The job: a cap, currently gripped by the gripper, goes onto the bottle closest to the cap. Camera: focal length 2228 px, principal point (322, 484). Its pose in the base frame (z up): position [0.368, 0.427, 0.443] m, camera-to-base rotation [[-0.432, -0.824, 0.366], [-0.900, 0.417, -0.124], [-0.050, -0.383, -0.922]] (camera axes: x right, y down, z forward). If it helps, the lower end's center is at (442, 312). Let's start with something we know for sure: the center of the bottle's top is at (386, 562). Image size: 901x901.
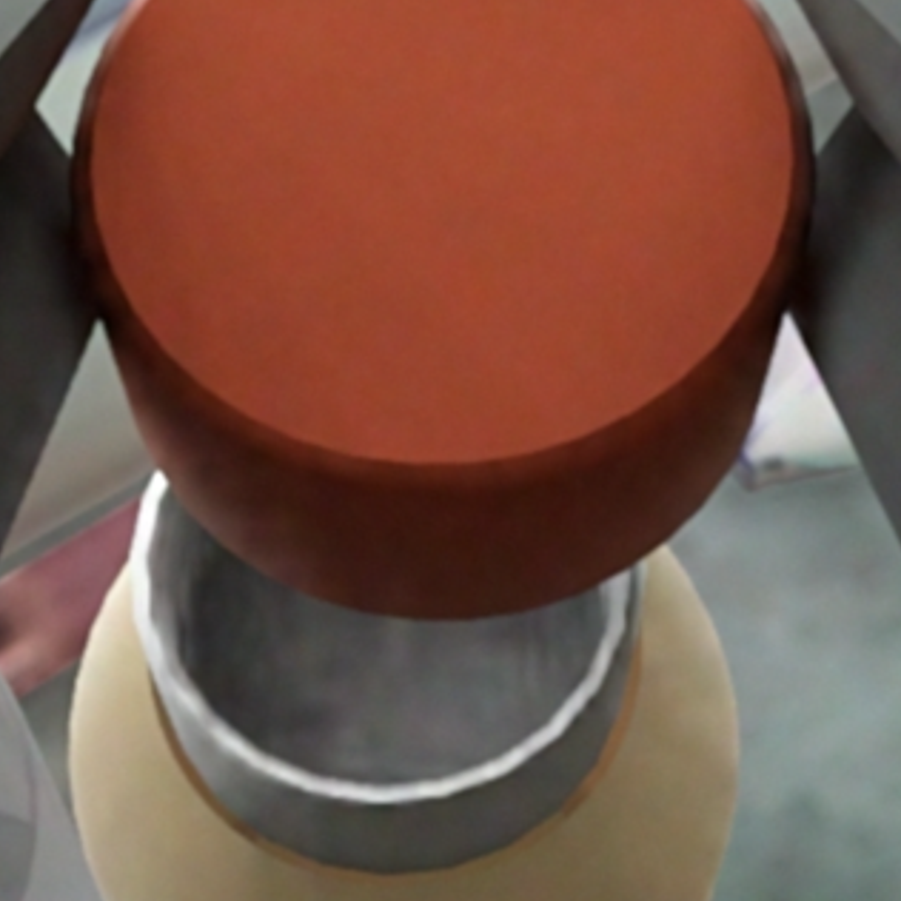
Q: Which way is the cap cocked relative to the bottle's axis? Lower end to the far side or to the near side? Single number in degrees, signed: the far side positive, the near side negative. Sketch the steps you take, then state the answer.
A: If it were straight, the cap would be seen about 27° from end-on
It's seen about 27° from end-on
Its top leans 27 - 27 = 0°
=> 0

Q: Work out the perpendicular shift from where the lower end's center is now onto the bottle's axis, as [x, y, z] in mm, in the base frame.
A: [-5.0, 6.9, 0.0]

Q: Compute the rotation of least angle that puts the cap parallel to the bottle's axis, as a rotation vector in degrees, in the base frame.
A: [1, 0, 0]

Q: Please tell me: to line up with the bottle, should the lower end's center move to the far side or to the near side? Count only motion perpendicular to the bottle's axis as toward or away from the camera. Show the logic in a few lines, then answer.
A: Lower end at (442, 312), bottle at (386, 562)
Gap along the axis ≈ 23.4 mm
Pushed straight on, it lands at (442, 462)
Its miss has a component of 98.3 px to the far side
Scale that way ≈ 13.2 px/mm
Offset = 98.3 / 13.2 = 7.4 mm
=> near side

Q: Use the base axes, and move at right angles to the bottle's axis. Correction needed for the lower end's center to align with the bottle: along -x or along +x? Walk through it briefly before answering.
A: Move right ≈ -4.2 mm, along [-0.42, -0.91, 0.00]
Move to the far side ≈ -7.4 mm, along [0.91, -0.42, 0.00]
x: -4.2 × -0.42 + -7.4 × 0.91 = -5.0 mm
=> -x

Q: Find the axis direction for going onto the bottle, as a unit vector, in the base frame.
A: [0.00, 0.00, -1.00]
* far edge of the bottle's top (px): (380, 330)
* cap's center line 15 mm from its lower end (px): (439, 189)
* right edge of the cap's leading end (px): (771, 299)
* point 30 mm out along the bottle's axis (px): (373, 378)
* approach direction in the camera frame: [0.05, 0.38, 0.92]
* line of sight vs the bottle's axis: 21°
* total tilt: 1°
